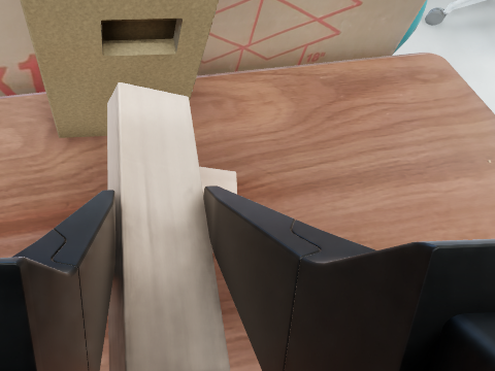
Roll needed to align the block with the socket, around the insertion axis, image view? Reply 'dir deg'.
ccw 19
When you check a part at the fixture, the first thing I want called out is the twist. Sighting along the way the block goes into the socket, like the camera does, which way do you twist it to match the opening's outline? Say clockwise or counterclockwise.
counterclockwise
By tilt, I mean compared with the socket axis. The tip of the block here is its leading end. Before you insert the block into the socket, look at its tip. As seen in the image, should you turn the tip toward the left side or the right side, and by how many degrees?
The left side, 2 degrees
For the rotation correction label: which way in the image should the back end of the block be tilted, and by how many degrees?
Right, 2°
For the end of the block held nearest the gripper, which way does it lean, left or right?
left
